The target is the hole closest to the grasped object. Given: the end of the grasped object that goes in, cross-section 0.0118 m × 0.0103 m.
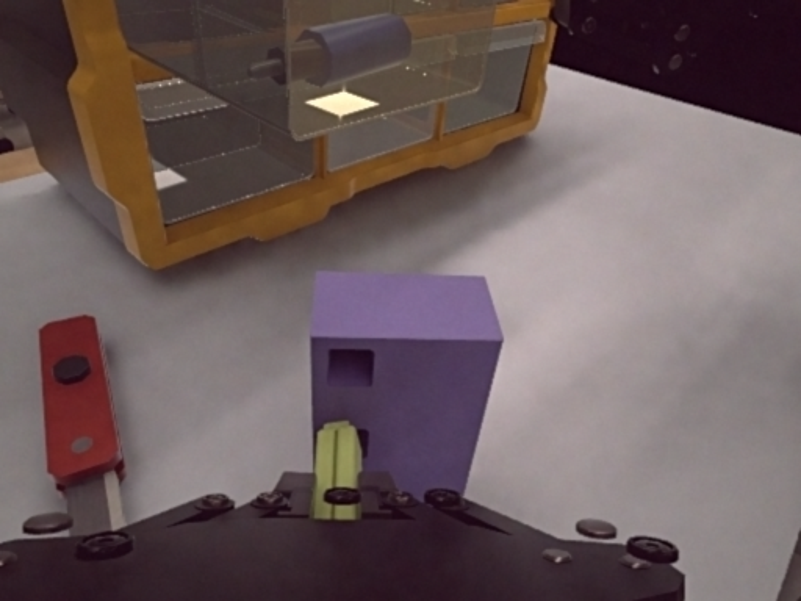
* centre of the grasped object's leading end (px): [339, 432]
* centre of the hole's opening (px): [347, 444]
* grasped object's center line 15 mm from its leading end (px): [338, 476]
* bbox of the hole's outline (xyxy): [326, 429, 369, 458]
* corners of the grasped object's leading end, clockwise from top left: [323, 422], [349, 418], [355, 442], [330, 445]
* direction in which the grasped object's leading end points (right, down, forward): [-0.06, -0.57, 0.82]
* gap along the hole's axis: 3 mm
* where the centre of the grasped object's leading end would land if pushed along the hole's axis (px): [339, 424]

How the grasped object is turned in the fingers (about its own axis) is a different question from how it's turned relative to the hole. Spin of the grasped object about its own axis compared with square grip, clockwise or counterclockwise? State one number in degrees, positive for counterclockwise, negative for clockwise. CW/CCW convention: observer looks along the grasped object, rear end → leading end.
+12

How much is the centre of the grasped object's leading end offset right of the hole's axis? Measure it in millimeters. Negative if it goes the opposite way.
-2

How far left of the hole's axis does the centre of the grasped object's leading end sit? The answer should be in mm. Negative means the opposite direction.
+2

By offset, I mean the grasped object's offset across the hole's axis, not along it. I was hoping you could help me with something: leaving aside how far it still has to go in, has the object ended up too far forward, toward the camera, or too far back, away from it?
forward

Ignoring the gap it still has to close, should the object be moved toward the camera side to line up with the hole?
No

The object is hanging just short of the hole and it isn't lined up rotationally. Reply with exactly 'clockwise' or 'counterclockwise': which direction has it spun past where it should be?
counterclockwise

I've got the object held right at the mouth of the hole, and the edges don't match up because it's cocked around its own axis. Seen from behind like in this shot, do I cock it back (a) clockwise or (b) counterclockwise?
a

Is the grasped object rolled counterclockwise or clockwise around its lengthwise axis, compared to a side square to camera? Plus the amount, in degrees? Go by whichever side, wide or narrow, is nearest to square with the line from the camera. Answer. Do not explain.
13° counterclockwise
